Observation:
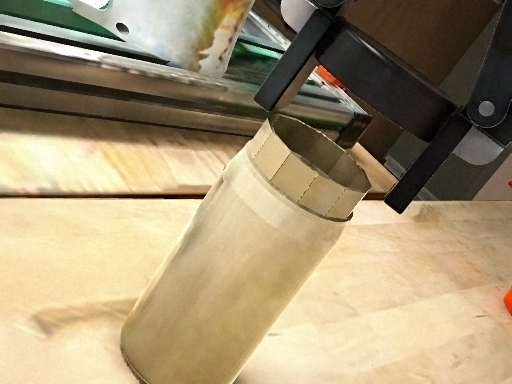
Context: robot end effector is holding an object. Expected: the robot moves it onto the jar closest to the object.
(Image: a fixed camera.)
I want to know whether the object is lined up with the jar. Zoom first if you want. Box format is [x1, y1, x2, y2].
[230, 0, 480, 250]
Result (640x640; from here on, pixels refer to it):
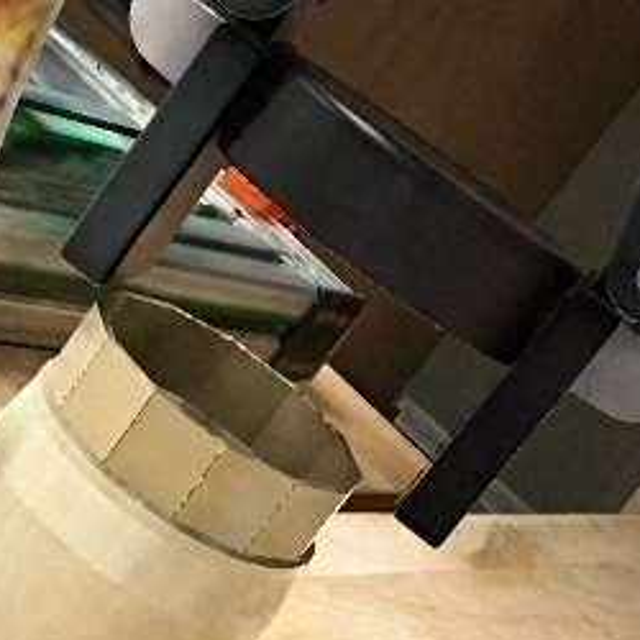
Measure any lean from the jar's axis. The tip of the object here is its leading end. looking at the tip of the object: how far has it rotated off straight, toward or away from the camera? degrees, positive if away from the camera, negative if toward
-7°
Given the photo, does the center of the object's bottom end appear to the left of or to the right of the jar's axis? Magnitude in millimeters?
Right, 4 mm
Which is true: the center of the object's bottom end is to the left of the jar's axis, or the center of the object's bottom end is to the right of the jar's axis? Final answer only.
Right
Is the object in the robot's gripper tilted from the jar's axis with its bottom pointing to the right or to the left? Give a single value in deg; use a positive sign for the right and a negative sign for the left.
-1
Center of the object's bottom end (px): (365, 256)
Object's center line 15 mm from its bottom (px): (437, 161)
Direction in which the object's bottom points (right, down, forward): [-0.58, 0.78, 0.24]
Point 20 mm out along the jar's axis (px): (317, 270)
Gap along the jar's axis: 25 mm
